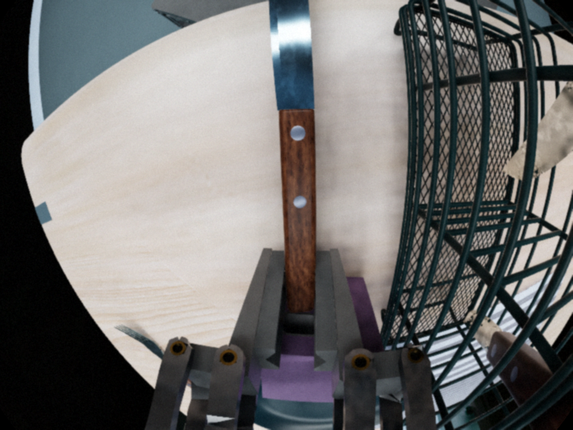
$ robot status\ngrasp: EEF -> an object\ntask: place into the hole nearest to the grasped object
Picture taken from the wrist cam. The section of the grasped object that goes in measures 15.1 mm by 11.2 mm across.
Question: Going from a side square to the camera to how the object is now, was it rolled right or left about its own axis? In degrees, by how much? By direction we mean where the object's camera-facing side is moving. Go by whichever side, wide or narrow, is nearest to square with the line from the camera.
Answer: right, 5°

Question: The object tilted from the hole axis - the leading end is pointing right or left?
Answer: right

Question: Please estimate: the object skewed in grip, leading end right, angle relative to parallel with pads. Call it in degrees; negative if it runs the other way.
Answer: 0

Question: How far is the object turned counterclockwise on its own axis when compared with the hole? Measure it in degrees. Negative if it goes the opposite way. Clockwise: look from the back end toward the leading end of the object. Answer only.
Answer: 8

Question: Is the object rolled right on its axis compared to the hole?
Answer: yes

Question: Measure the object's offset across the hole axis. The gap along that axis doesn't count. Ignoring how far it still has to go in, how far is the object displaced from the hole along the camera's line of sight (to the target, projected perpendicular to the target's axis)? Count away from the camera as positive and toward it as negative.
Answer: +10.7 mm

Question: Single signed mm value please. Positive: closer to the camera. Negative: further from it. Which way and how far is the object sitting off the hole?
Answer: -10.7

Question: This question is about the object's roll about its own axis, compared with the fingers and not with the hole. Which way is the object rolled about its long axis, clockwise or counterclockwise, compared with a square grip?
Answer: counterclockwise

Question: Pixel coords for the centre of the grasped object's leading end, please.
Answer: [300, 308]

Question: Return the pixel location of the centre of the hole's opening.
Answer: [300, 323]

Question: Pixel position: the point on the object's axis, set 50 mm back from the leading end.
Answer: [299, 225]

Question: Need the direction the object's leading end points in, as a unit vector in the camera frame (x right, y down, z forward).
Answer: [0.04, 0.93, 0.37]

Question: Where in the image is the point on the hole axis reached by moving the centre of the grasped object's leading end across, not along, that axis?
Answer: [300, 322]

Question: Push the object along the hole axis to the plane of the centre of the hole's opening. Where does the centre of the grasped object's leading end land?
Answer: [300, 309]

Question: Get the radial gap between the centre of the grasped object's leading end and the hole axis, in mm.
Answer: 10.8 mm
